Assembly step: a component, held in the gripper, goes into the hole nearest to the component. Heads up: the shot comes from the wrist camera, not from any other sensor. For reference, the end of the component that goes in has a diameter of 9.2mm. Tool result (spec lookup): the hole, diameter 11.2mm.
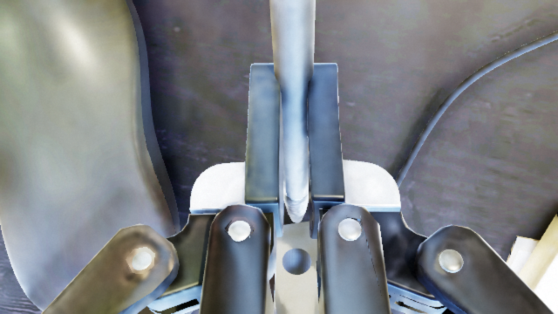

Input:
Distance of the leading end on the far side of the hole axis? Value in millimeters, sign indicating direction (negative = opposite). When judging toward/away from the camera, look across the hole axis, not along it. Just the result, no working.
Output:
4.7
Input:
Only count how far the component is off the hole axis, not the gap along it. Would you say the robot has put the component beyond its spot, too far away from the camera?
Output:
Yes
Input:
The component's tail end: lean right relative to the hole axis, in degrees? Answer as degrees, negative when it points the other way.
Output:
-0.6
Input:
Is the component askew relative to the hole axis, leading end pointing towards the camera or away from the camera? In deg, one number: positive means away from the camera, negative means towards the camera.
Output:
4.6
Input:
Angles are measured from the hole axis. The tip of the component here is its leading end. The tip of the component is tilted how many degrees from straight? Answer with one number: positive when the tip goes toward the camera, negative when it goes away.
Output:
-4.6°
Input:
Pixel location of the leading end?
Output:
[296, 217]
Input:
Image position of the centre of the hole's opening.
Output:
[296, 261]
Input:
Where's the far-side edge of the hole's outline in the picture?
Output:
[296, 248]
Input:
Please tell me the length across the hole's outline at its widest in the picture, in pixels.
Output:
29
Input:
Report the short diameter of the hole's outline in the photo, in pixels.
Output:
26
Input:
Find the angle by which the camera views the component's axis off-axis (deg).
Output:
26.9
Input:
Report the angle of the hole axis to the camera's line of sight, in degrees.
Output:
26.8
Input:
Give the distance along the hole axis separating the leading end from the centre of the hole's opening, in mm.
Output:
23.9
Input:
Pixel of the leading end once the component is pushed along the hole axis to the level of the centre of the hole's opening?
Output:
[296, 250]
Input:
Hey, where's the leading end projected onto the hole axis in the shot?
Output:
[296, 229]
